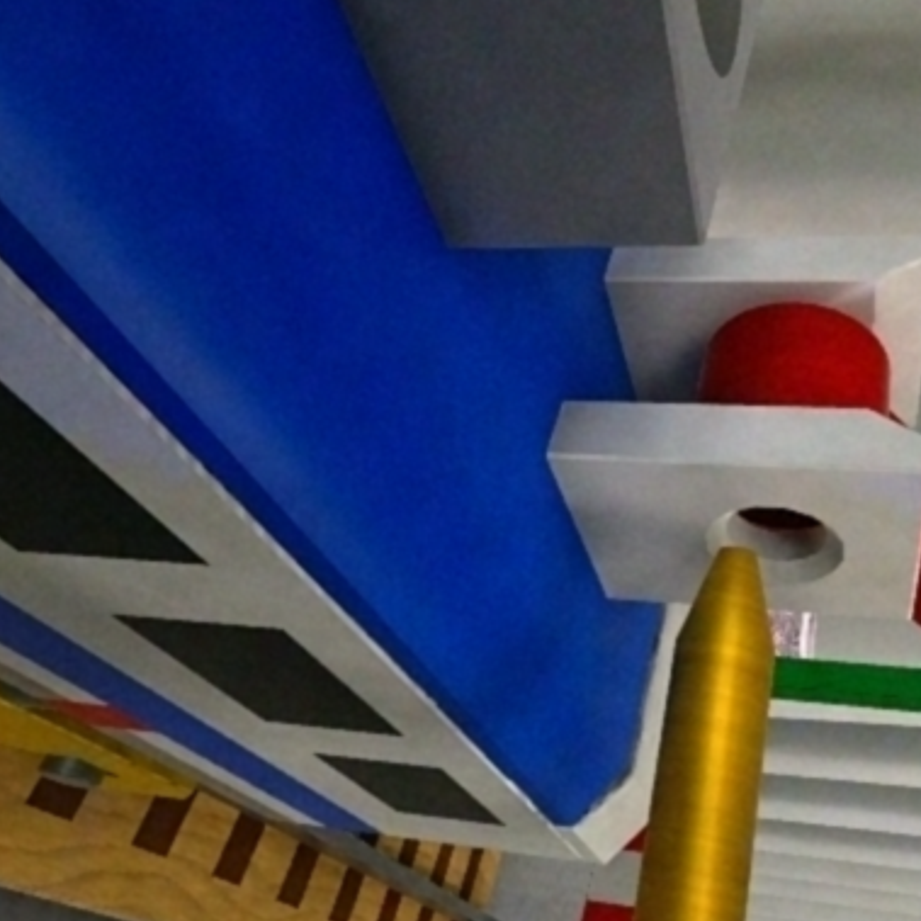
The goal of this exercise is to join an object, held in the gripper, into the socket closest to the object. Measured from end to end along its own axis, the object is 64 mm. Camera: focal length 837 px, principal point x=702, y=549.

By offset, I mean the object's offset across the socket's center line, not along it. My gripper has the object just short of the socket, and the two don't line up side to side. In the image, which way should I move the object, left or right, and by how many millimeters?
Right, 3.0 mm
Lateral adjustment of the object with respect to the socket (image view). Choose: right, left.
Right
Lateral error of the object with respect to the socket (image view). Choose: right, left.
Left
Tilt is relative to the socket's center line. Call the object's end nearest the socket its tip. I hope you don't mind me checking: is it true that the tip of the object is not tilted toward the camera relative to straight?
No
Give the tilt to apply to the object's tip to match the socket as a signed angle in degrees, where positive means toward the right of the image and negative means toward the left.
+2°
